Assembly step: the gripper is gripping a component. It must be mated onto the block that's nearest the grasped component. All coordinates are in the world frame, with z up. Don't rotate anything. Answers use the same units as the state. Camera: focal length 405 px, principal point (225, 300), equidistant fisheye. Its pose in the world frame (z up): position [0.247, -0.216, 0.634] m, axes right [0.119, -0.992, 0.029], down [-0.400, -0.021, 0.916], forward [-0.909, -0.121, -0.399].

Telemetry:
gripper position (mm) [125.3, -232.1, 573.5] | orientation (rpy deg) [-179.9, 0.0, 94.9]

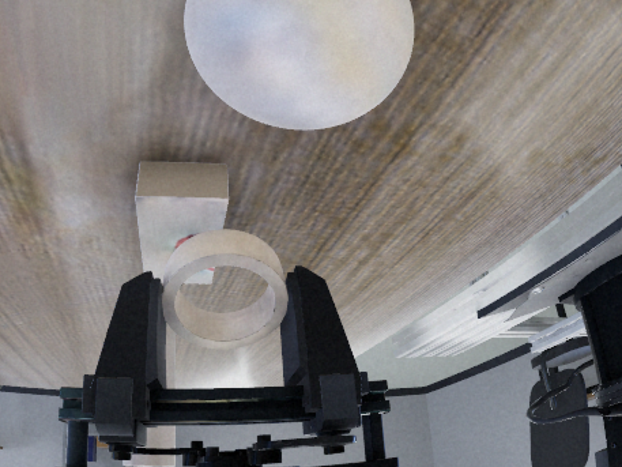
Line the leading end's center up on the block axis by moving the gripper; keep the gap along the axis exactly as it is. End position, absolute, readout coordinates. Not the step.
[123.4, -216.5, 573.5]

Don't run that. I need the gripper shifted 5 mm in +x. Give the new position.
[130.3, -232.1, 573.5]
